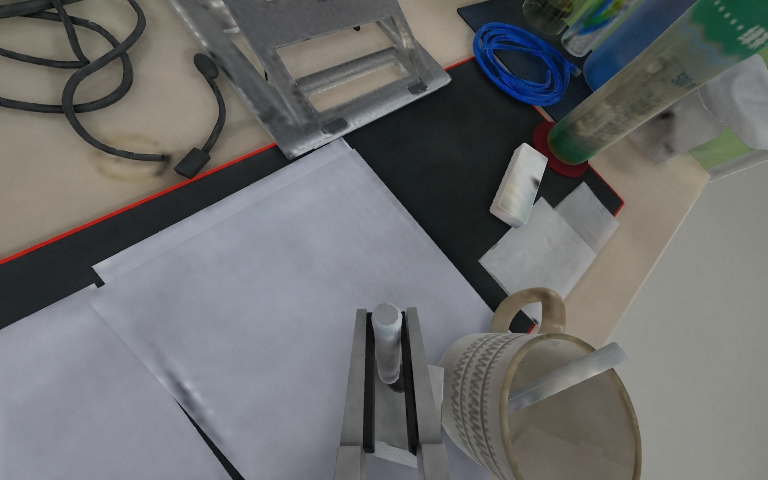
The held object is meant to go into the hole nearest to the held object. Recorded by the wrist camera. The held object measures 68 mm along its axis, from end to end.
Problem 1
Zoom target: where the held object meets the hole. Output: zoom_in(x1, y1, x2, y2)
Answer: zoom_in(350, 330, 450, 430)
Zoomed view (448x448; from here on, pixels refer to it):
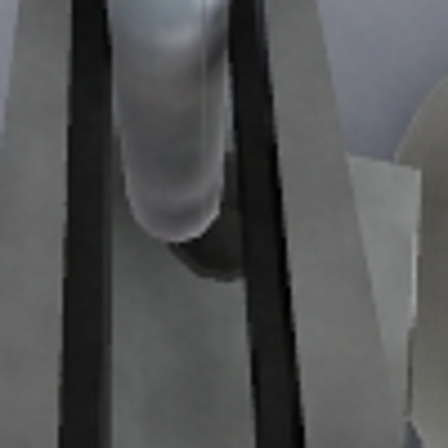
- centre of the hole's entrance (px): (223, 213)
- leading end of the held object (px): (174, 194)
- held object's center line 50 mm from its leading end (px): (168, 21)
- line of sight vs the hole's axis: 21 deg
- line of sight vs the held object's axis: 17 deg
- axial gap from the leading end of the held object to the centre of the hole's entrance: 11 mm
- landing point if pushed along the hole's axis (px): (175, 228)
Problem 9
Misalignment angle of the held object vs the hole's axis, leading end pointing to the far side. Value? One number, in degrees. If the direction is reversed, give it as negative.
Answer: 5
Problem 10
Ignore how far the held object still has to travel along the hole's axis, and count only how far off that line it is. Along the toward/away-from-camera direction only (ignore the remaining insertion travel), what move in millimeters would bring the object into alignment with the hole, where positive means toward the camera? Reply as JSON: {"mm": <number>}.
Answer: {"mm": -2}
